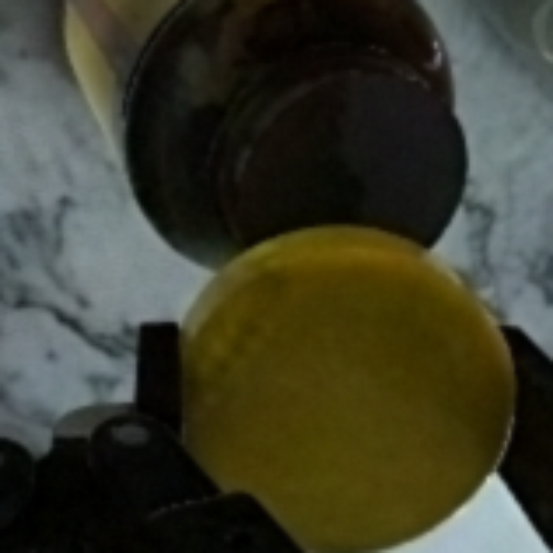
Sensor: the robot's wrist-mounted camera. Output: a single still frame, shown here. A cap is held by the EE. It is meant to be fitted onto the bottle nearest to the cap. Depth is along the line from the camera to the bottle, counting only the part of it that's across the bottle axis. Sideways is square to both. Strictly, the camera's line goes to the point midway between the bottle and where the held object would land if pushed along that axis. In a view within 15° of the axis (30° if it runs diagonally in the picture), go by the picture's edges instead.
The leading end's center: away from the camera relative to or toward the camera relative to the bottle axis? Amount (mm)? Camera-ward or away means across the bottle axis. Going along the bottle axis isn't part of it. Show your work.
Leading end at x=328, y=374, bottle at x=356, y=192
Gap along the axis ≈ 30.5 mm
Pushed straight on, it lands at x=271, y=289
Its miss has a component of 23.6 px away from the camera
Scale that way ≈ 3.99 px/mm
Offset = 23.6 / 3.99 = 5.9 mm
Answer: Away, 5.9 mm
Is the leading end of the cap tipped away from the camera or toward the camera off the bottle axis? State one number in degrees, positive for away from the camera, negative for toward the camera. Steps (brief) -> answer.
If it were straight, the cap would be seen about 43° from end-on
It's seen about 29° from end-on
Its rear end leans 43 - 29 = 14° toward the camera, so its leading end points away from the camera
Answer: 14
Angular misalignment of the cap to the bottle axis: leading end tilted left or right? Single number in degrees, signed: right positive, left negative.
5
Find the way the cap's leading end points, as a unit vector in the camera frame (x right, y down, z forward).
[0.03, -0.28, 0.96]
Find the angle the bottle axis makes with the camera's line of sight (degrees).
35 deg
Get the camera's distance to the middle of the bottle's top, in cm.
18.6 cm
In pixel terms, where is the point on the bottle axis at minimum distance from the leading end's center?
x=429, y=264
